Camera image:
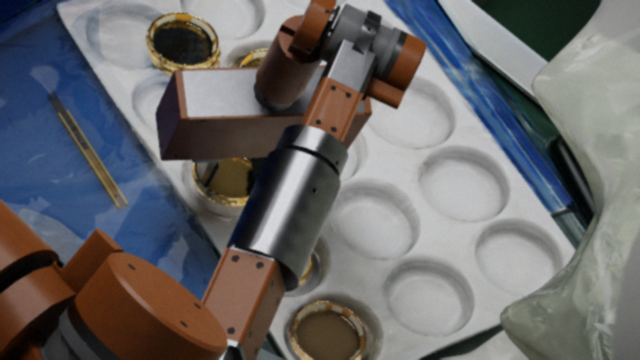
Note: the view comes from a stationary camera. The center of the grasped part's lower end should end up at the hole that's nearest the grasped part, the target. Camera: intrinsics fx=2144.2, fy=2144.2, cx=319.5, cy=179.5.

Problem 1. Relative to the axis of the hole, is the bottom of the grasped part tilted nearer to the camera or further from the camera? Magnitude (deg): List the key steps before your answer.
Bottom at (229, 178)
10 mm back along its center line: (230, 171)
If it were straight, that would be at (231, 171)
The difference has a component of 0.5 px further from the camera
At about 0.89 px/mm, that's 0.5 / 0.89 = 0.6 mm
Its rear end leans asin(0.6 / 10) = 3° that way, so its bottom points nearer to the camera
Answer: nearer, 3°
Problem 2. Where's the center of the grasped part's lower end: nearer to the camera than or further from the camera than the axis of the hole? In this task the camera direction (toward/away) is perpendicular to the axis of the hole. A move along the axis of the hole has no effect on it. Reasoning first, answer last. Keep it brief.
Bottom at (229, 178), hole at (228, 176)
Gap along the axis ≈ 10.6 mm
Pushed straight in, it lands at (226, 185)
Its miss has a component of 9.3 px nearer to the camera
Scale that way ≈ 0.89 px/mm
Offset = 9.3 / 0.89 = 10.4 mm
Answer: nearer
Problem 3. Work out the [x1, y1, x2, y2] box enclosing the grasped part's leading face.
[191, 150, 266, 207]
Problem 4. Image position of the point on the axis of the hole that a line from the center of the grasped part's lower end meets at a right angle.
(231, 169)
